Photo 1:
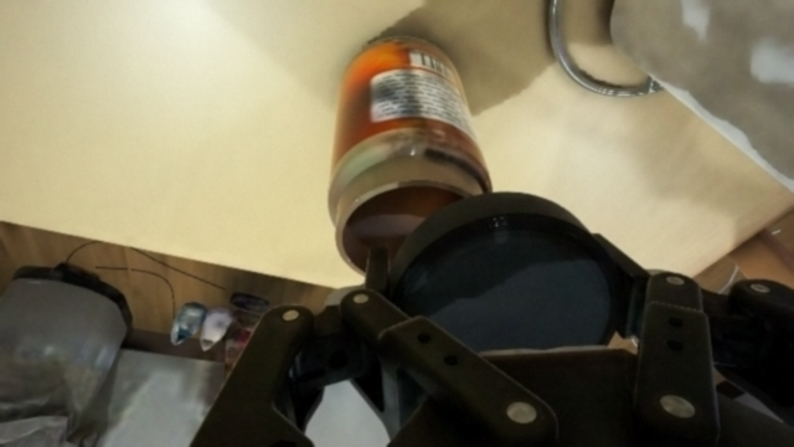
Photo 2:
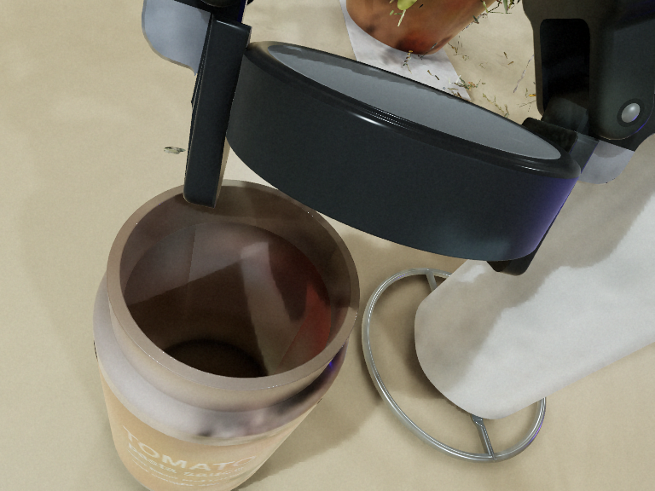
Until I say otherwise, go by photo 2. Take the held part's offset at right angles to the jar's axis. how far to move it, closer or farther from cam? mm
closer, 16.3 mm
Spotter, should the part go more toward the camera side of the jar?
Yes
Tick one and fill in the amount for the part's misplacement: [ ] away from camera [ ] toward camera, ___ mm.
Away from camera, 16.3 mm
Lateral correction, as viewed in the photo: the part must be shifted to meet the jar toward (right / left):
Left
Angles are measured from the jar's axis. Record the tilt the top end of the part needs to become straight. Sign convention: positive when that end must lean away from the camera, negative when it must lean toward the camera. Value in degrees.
-20°
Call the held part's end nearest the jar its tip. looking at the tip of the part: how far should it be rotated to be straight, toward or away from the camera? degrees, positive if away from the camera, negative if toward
+20°
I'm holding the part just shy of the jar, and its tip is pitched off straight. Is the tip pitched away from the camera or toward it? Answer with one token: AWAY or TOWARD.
TOWARD
